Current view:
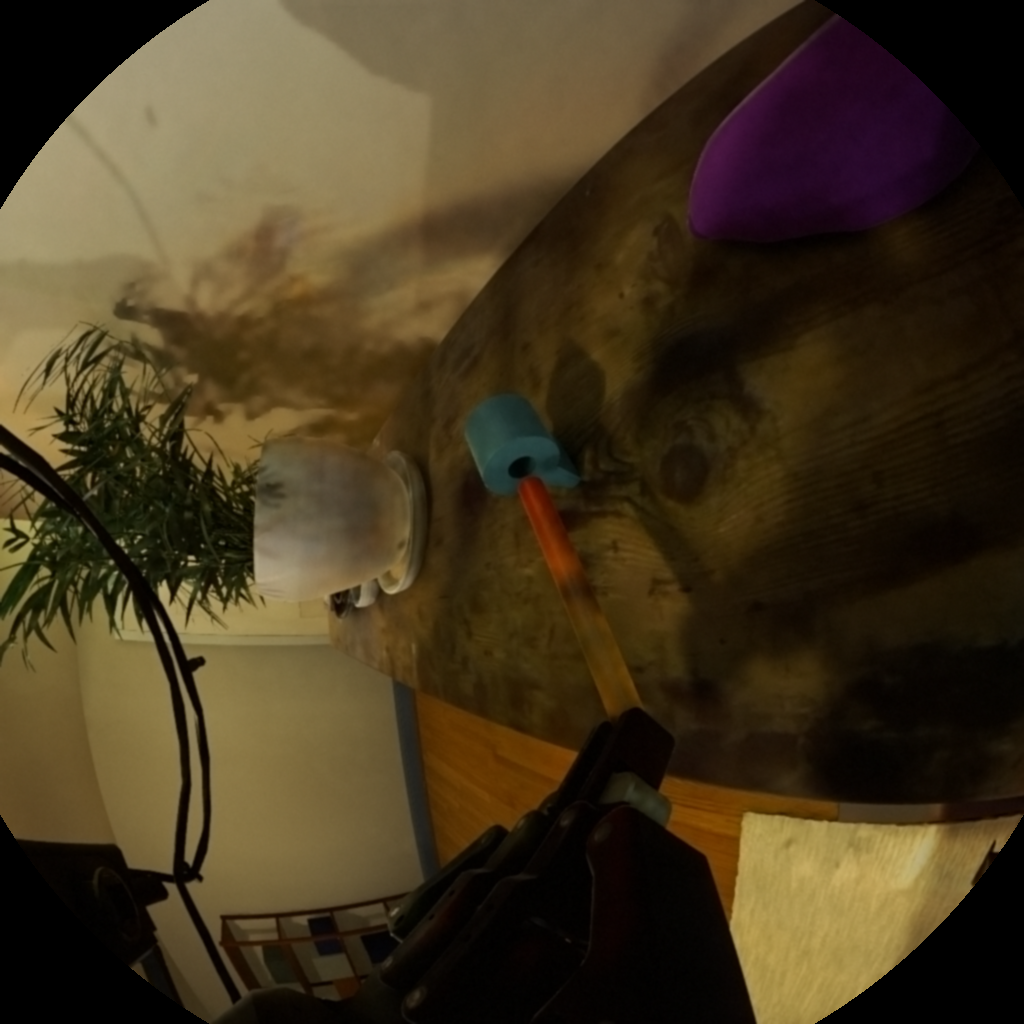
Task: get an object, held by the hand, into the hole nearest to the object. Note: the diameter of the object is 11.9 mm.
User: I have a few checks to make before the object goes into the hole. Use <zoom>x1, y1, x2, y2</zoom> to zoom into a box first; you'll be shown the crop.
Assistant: <zoom>450, 400, 600, 550</zoom>
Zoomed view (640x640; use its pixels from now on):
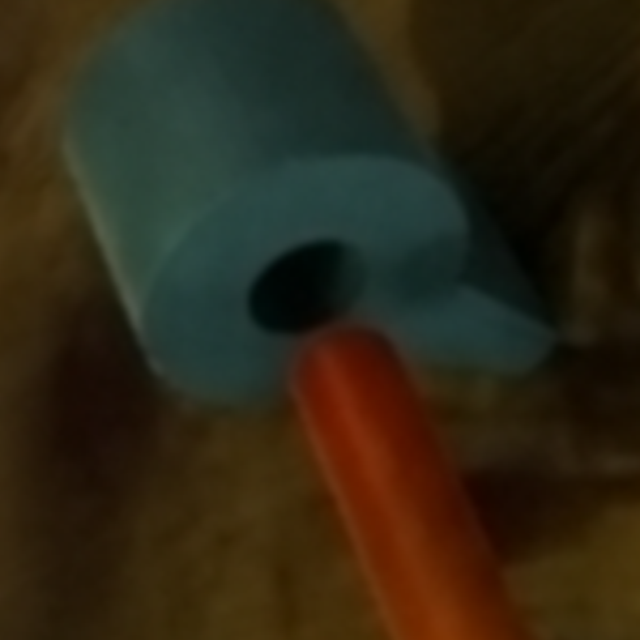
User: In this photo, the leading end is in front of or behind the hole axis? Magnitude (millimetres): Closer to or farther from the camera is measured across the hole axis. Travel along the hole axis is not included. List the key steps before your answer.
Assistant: Leading end at [338, 352], hole at [309, 288]
Gap along the axis ≈ 7.1 mm
Pushed straight in, it lands at [314, 306]
Its miss has a component of 18.7 px away from the viewer
Scale that way ≈ 5.88 px/mm
Offset = 18.7 / 5.88 = 3.2 mm
Final answer: behind, 3.2 mm
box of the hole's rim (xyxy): [247, 239, 369, 334]
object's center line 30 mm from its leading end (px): [434, 574]
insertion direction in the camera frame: [-0.33, -0.75, 0.57]
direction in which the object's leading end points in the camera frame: [-0.29, -0.76, 0.59]
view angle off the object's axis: 51°
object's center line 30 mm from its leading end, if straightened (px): [447, 573]
